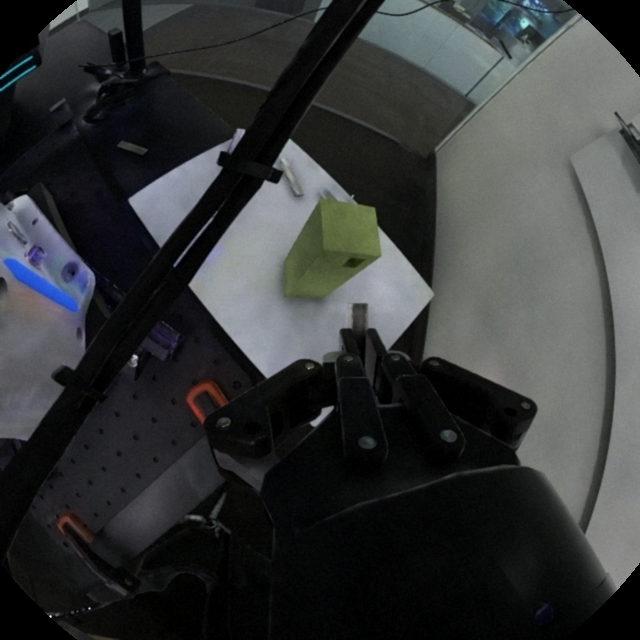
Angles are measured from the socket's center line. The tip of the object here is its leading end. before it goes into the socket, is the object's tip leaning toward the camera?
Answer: yes
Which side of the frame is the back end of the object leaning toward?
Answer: Left
